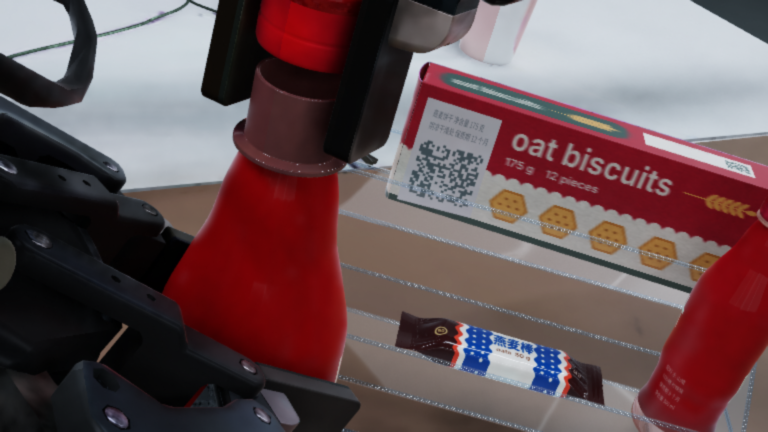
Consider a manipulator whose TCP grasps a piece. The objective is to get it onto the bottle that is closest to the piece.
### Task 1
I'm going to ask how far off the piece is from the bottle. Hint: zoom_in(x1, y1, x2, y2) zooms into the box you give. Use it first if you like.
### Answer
zoom_in(220, 0, 400, 180)
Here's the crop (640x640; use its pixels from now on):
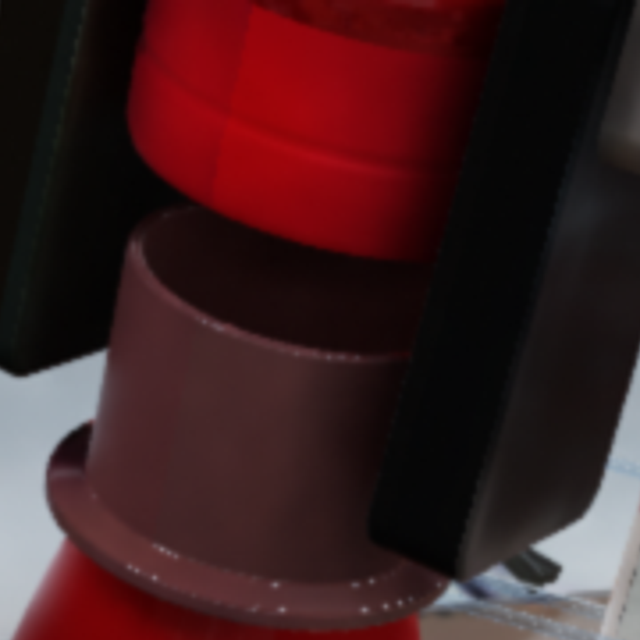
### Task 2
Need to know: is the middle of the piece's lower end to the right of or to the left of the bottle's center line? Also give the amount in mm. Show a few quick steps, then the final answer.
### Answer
Leading end at x=339, y=166, bottle at x=307, y=274
Gap along the axis ≈ 7.2 mm
Pushed straight on, it lands at x=316, y=266
Its miss has a component of 7.5 px right
Scale that way ≈ 15.28 px/mm
Offset = 7.5 / 15.28 = 0.5 mm
Final answer: Right, 0.5 mm
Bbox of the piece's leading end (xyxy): [124, 76, 549, 265]
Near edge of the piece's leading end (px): x=320, y=250
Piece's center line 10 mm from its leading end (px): x=370, y=22
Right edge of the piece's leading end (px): x=549, y=216
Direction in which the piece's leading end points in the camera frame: [-0.24, 0.83, 0.51]
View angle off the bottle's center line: 66°
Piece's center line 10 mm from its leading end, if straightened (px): x=371, y=22
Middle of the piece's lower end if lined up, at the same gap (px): x=329, y=174
